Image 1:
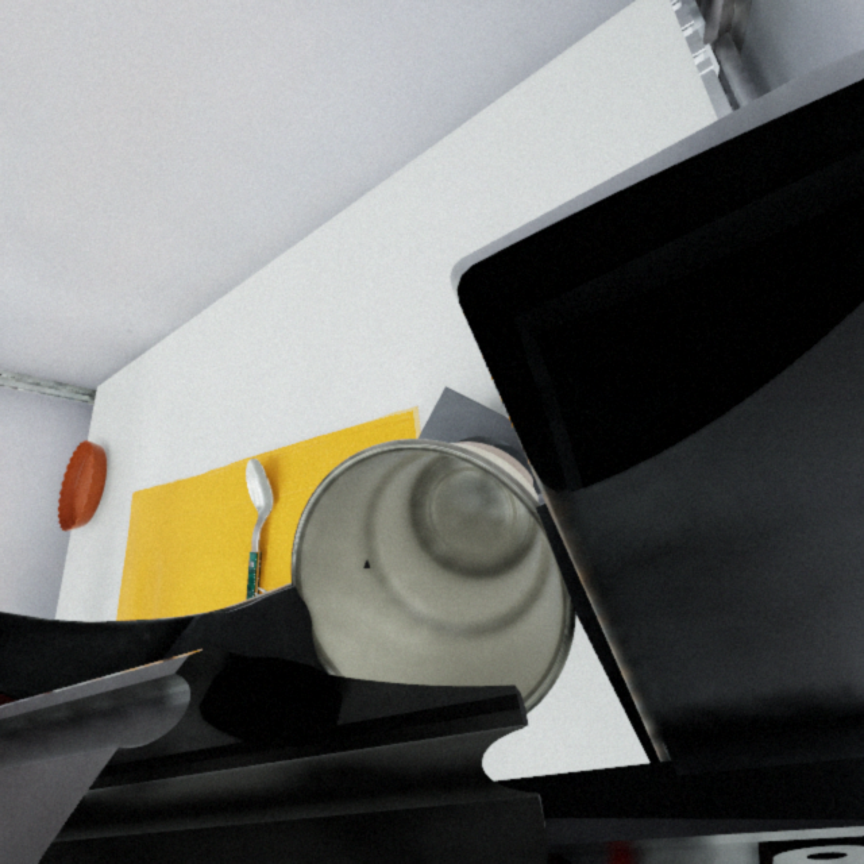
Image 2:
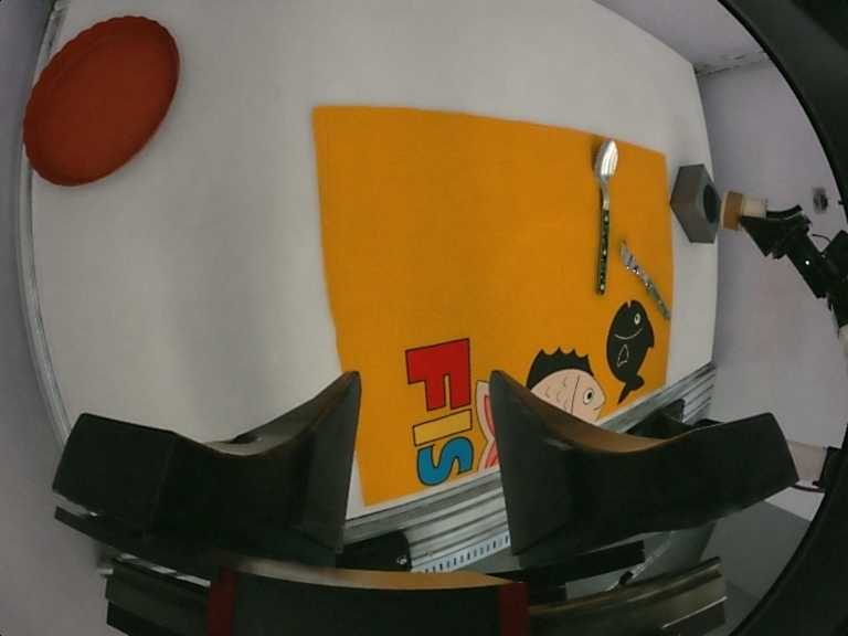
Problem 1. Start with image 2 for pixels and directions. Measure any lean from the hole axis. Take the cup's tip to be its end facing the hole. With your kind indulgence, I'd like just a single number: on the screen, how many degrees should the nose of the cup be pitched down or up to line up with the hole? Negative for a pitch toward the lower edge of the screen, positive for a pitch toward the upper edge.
-15°
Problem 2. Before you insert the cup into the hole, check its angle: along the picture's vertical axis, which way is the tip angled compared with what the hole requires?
Up
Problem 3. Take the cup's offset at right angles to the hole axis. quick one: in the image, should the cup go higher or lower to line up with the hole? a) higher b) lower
a
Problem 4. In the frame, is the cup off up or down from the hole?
down
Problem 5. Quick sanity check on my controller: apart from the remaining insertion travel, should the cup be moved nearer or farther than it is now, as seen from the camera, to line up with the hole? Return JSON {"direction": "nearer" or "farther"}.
{"direction": "nearer"}
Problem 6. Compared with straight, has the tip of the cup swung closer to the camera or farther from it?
closer
